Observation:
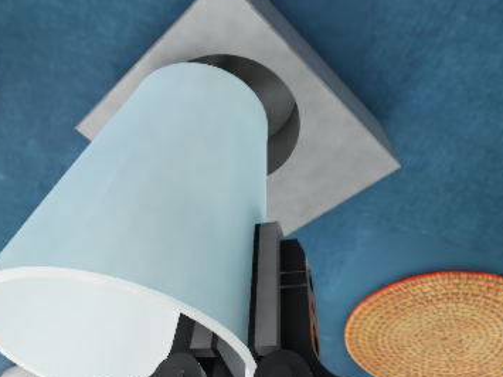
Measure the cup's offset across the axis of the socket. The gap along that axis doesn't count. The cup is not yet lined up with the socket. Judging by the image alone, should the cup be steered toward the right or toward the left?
Toward the right
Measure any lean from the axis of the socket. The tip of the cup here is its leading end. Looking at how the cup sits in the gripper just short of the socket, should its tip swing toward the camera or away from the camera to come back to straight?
Its tip should swing 9° away from the camera.
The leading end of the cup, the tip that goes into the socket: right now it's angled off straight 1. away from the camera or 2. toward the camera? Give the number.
2
